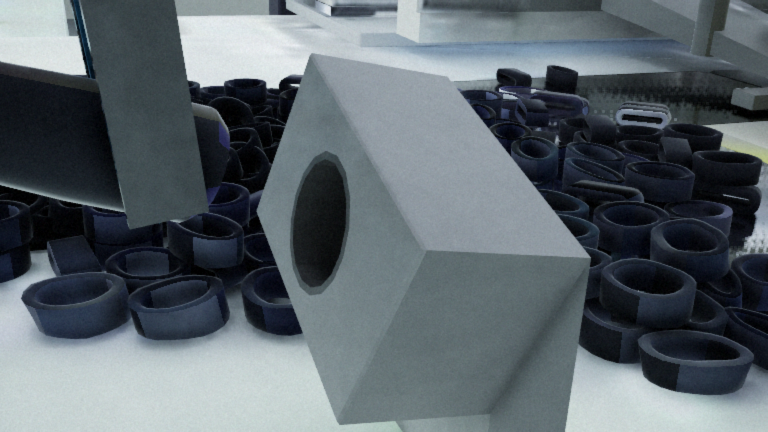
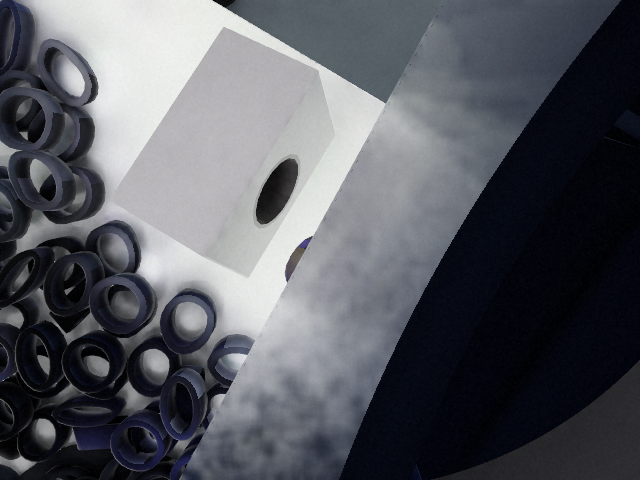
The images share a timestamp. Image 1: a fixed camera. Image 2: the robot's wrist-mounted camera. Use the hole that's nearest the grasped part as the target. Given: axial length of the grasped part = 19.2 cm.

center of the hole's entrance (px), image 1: [317, 223]
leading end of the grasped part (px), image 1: [213, 167]
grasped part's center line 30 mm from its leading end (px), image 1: [83, 138]
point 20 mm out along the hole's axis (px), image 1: [236, 218]
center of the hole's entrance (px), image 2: [277, 192]
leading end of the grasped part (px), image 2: [301, 258]
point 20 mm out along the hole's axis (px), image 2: [321, 216]
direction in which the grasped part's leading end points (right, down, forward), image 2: [-0.80, -0.48, 0.35]
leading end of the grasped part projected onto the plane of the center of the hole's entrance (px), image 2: [253, 230]
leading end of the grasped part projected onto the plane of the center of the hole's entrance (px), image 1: [298, 175]
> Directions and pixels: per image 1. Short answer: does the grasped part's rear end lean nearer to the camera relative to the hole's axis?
yes
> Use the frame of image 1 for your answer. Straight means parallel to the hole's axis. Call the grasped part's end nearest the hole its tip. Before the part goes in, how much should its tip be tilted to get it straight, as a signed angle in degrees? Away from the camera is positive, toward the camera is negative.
-2°
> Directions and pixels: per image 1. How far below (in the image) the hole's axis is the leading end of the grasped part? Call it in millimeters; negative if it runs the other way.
-11.4
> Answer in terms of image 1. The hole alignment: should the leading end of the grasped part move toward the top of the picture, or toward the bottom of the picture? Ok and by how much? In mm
down, 11.4 mm
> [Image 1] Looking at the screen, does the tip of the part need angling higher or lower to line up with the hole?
Higher
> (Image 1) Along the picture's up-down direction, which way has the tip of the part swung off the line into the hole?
Downward
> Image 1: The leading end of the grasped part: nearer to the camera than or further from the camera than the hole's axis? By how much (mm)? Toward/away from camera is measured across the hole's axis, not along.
further, 13.6 mm
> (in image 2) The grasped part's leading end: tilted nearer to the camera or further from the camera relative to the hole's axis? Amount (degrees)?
further, 7°
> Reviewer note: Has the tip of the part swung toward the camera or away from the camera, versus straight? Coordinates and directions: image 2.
The tip has swung 7° away from the camera.
